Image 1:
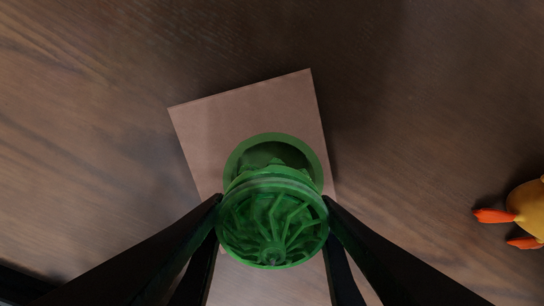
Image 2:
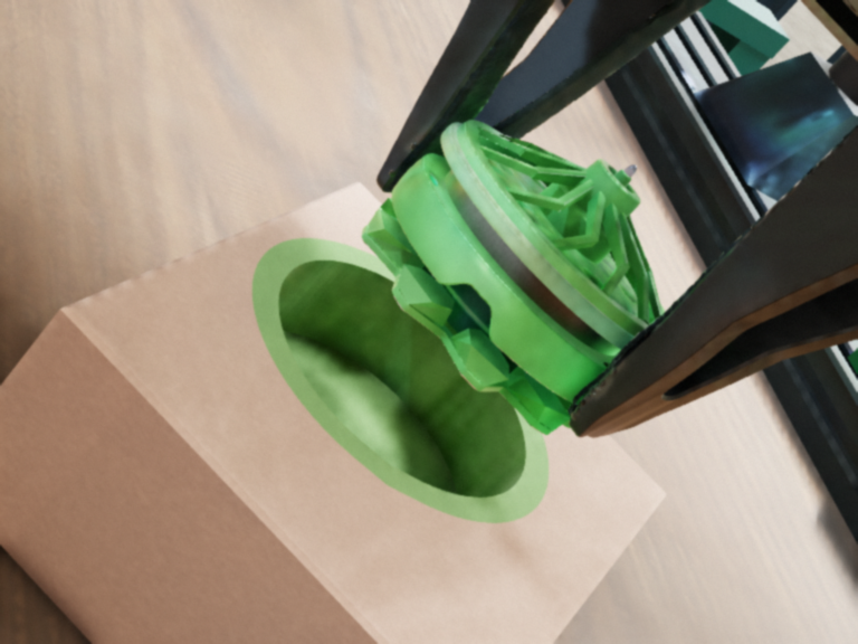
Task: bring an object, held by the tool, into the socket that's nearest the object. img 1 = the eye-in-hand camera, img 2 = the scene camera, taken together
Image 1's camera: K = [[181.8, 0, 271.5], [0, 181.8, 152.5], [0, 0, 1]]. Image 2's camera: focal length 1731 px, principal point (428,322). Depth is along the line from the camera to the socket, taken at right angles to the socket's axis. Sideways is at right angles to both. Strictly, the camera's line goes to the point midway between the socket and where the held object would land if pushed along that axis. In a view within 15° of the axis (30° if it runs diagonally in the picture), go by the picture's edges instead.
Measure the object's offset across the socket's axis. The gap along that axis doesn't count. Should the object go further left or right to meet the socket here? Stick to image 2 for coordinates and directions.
left
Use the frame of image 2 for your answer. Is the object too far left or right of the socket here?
right
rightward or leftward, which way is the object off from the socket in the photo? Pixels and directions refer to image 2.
rightward
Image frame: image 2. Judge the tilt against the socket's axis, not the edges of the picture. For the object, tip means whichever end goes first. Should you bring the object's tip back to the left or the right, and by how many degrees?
The right, 3°
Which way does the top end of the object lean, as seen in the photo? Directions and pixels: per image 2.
Right
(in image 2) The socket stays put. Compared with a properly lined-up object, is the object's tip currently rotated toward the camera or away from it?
The tip is rotated 11° toward the camera.
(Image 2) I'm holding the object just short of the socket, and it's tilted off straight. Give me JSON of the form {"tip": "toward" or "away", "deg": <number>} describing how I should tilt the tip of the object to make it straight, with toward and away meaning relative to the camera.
{"tip": "away", "deg": 11}
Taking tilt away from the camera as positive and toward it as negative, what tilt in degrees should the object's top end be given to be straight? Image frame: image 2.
-11°
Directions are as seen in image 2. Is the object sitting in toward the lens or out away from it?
out
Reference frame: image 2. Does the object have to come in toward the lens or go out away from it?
in
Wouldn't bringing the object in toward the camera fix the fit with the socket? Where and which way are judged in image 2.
Yes
